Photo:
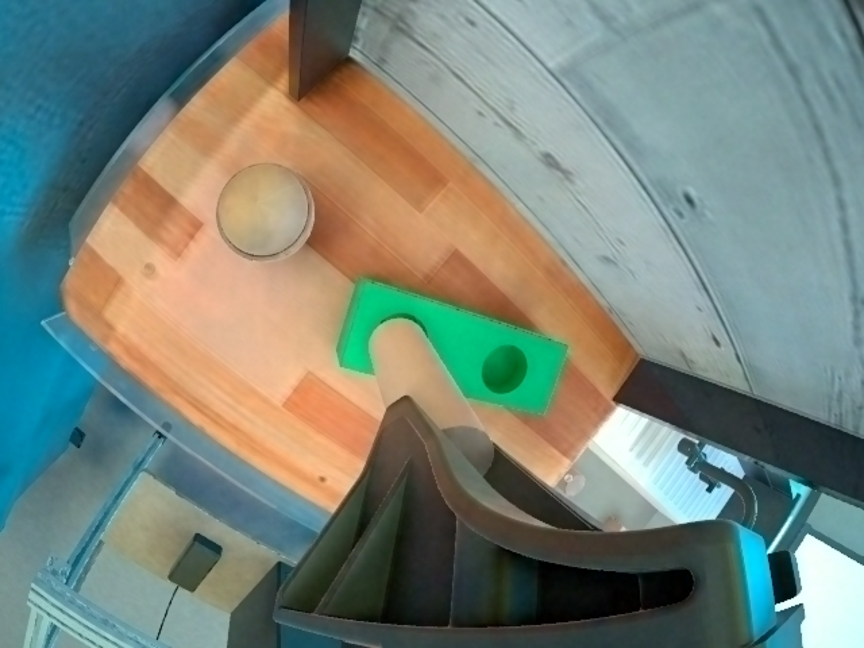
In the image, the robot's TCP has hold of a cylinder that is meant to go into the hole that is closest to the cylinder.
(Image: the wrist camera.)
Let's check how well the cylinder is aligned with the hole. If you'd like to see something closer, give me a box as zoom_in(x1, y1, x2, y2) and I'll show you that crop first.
zoom_in(310, 280, 480, 450)
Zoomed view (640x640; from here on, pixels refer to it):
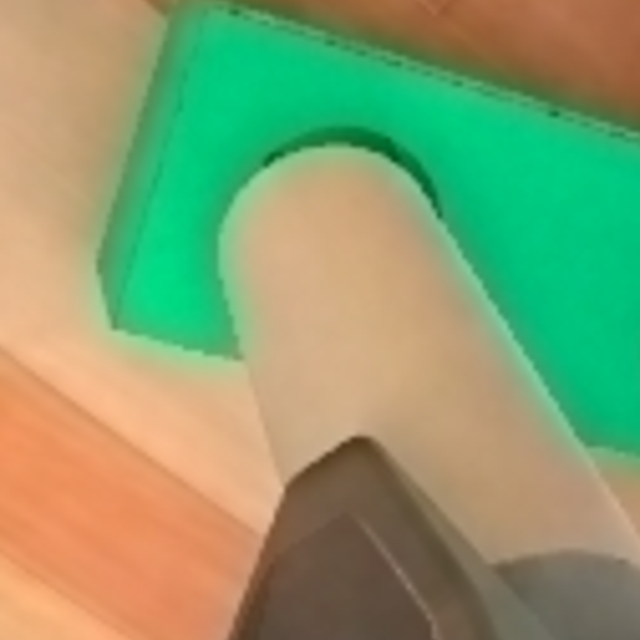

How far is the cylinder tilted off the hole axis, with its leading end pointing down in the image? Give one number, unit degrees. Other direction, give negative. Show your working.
Leading end at (327, 249)
50 mm back along its center line: (415, 445)
If it were straight, that would be at (425, 356)
The difference has a component of 91.0 px down in the image
At about 9.05 px/mm, that's 91.0 / 9.05 = 10.1 mm
Its tail end leans asin(10.1 / 50) = 12° that way, so its leading end points up in the image
=> -12

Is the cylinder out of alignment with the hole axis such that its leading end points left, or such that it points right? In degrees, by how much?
right, 1 deg

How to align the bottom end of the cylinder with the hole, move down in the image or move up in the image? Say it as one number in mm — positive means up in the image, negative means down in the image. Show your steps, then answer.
Leading end at (327, 249), hole at (339, 232)
Gap along the axis ≈ 11.5 mm
Pushed straight in, it lands at (311, 230)
Its miss has a component of 2.9 px up in the image
Scale that way ≈ 6.9 px/mm
Offset = 2.9 / 6.9 = 0.4 mm
=> -0.4

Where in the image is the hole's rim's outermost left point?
(233, 238)

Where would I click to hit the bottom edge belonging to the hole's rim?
(341, 335)

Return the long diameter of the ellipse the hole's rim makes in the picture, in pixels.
214 px

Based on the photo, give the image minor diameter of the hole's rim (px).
203 px

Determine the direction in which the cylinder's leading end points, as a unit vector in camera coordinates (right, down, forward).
[-0.26, -0.37, 0.89]
